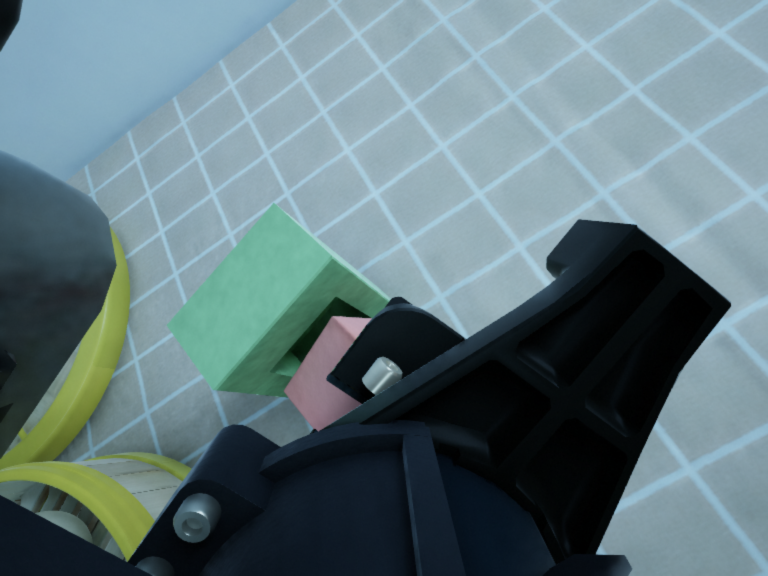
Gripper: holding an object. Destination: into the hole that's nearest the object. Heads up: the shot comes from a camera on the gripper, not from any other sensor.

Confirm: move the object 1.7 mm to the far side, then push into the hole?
Not yet. Roll the object 15 degrees clockwise, as seen from its back end. Then make that move, and push it straight in.
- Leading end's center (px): [336, 352]
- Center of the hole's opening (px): [325, 342]
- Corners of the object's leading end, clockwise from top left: [331, 314], [384, 318], [339, 382], [281, 391]
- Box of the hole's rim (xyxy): [268, 296, 372, 381]
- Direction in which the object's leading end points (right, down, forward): [-0.67, -0.59, 0.46]
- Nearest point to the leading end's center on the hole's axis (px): [336, 354]
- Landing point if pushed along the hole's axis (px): [325, 340]
